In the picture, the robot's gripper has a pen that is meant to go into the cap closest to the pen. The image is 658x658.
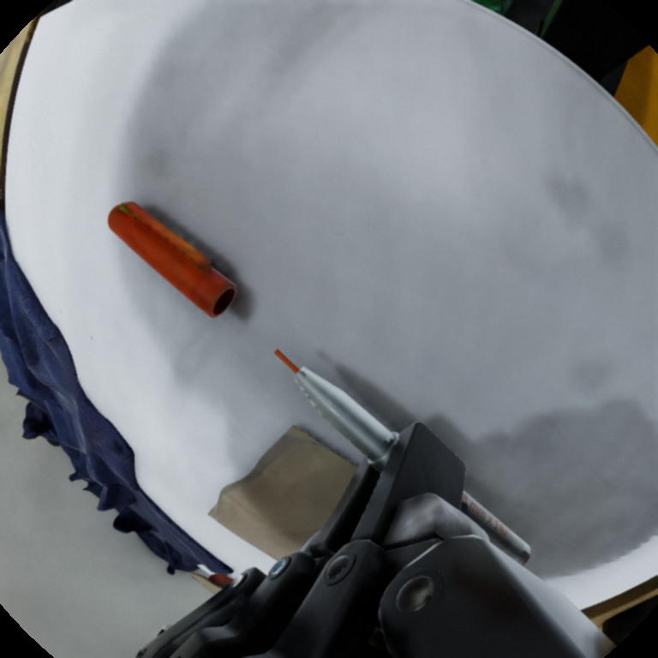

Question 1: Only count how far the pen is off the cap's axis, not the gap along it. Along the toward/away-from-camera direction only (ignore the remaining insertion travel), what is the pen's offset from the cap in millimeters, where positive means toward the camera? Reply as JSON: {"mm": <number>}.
{"mm": 7}

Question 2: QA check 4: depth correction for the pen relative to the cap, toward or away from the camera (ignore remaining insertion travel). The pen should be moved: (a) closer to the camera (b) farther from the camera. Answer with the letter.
b

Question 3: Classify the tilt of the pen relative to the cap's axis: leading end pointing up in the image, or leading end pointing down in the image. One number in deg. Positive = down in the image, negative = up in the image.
-7

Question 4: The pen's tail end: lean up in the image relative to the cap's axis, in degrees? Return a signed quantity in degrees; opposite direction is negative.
-7

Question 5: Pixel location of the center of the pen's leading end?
(275, 350)

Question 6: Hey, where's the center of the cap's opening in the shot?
(223, 301)

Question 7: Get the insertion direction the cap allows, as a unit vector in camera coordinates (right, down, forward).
[-0.81, -0.58, 0.05]

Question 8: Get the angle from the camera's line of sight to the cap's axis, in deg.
68

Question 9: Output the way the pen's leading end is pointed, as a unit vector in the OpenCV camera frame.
[-0.73, -0.67, 0.07]

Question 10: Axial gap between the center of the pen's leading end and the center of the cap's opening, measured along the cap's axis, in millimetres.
23 mm

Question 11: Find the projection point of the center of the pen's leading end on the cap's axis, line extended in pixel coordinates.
(283, 347)

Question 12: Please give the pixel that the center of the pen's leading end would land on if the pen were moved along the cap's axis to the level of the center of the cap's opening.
(211, 301)
